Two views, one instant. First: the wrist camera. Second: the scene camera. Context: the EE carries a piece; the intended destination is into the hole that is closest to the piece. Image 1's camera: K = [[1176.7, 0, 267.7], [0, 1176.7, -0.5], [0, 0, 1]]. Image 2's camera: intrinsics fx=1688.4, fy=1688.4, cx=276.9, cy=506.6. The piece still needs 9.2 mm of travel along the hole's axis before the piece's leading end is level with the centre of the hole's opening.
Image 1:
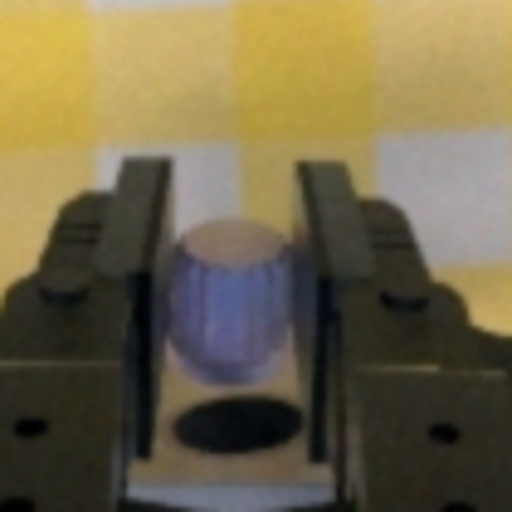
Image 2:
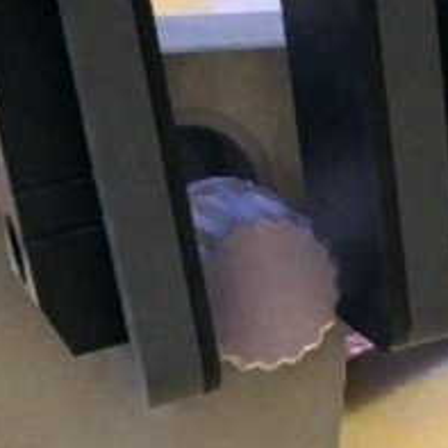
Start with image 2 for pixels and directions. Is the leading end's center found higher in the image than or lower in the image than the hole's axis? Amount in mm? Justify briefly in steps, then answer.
Leading end at (221, 263), hole at (180, 209)
Gap along the axis ≈ 9.2 mm
Pushed straight in, it lands at (188, 232)
Its miss has a component of 23.5 px down in the image
Scale that way ≈ 9.07 px/mm
Offset = 23.5 / 9.07 = 2.6 mm
Answer: 2.6 mm lower
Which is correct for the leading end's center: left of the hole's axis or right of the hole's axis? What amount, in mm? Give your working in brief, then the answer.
Leading end at (221, 263), hole at (180, 209)
Gap along the axis ≈ 9.2 mm
Pushed straight in, it lands at (188, 232)
Its miss has a component of 7.8 px right
Scale that way ≈ 9.08 px/mm
Offset = 7.8 / 9.08 = 0.9 mm
Answer: 0.9 mm right
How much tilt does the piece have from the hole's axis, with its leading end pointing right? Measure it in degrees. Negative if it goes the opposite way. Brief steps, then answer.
Leading end at (221, 263)
10 mm back along its center line: (248, 280)
If it were straight, that would be at (260, 299)
The difference has a component of 10.0 px left
At about 9.8 px/mm, that's 10.0 / 9.8 = 1.0 mm
Its rear end leans asin(1.0 / 10) = 6° that way, so its leading end points right
Answer: +6
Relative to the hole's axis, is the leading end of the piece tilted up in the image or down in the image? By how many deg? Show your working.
Leading end at (221, 263)
10 mm back along its center line: (248, 280)
If it were straight, that would be at (260, 299)
The difference has a component of 20.4 px up in the image
At about 9.69 px/mm, that's 20.4 / 9.69 = 2.1 mm
Its rear end leans asin(2.1 / 10) = 12° that way, so its leading end points down in the image
Answer: 12° down
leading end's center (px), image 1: (231, 349)
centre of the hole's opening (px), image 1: (239, 423)
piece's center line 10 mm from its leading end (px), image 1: (232, 284)
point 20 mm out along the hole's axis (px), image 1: (230, 277)
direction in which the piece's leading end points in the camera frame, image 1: [-0.03, 0.96, 0.28]
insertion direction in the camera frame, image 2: [-0.40, -0.47, 0.79]
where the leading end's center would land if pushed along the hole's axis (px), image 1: (235, 415)
